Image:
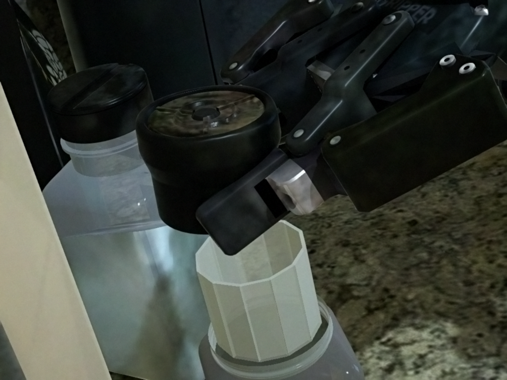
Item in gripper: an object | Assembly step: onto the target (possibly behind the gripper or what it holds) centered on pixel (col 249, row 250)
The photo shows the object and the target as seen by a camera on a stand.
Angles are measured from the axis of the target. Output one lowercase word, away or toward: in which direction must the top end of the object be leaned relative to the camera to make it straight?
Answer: toward

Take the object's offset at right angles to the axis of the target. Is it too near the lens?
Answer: No

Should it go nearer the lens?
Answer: Yes

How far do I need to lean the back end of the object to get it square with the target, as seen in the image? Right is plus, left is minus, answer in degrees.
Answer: -5°

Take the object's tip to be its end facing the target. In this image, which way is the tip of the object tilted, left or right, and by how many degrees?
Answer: Left, 5 degrees

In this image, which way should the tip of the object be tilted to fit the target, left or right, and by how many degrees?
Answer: Right, 5 degrees

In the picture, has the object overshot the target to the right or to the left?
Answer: It has overshot to the left.

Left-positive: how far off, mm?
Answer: 6 mm
